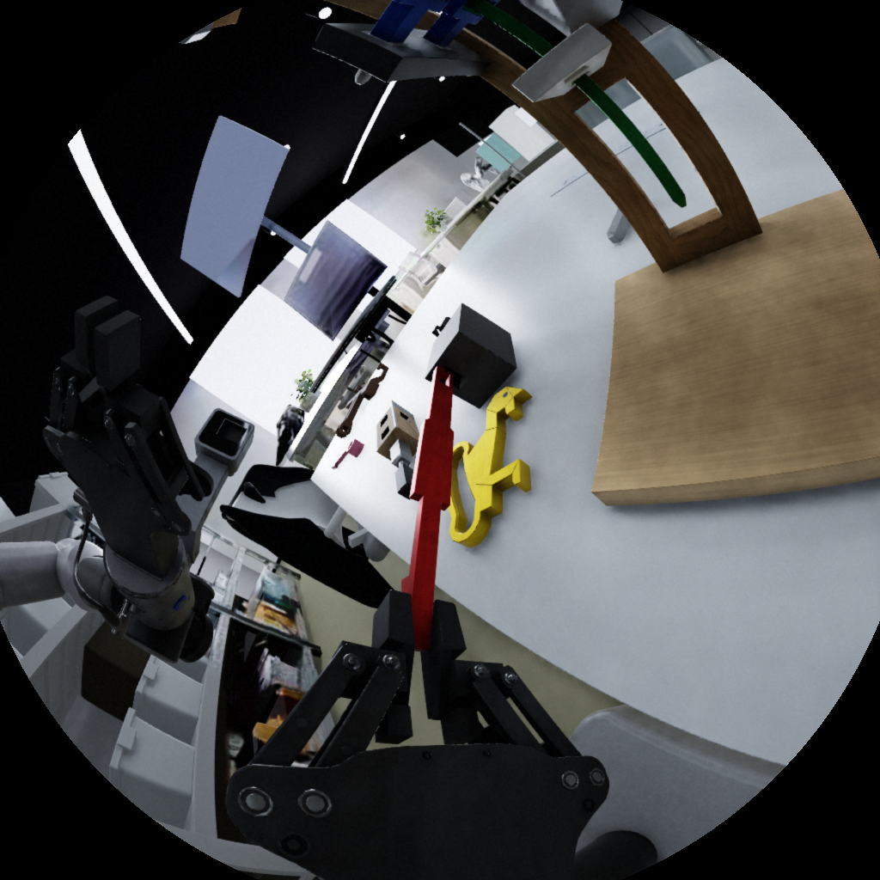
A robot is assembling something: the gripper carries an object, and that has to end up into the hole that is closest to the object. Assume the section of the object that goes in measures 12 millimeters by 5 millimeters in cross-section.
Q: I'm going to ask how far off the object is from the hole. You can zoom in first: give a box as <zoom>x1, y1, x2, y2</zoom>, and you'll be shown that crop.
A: <zoom>390, 320, 490, 420</zoom>
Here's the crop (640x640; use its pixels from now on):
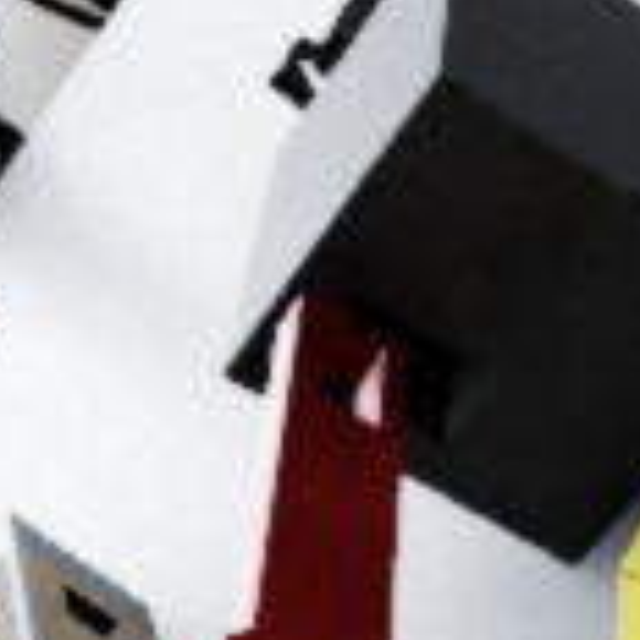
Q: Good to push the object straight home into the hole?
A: Not yet. Turn the object 3° clockwise, as seen from its back end. Move the object 5.9 mm right and 6.5 mm away from the camera. Then guide it straight in.
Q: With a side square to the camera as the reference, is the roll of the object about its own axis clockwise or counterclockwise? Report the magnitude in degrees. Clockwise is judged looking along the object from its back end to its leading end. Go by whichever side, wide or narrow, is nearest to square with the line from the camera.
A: clockwise, 23°
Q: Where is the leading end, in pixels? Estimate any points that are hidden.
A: (345, 319)
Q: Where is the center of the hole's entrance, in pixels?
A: (398, 370)
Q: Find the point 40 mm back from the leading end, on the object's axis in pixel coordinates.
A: (319, 560)
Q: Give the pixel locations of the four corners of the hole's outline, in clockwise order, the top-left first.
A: (351, 291), (500, 376), (443, 446), (296, 365)
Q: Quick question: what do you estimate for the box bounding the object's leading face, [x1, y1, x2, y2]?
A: [292, 285, 398, 353]
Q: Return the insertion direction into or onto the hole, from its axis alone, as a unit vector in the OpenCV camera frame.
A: [0.10, -0.69, 0.72]
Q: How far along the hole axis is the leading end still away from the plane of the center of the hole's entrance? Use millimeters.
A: 2.0 mm
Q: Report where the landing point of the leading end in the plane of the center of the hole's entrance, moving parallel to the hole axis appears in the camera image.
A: (347, 308)
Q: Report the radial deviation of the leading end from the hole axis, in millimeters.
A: 8.8 mm
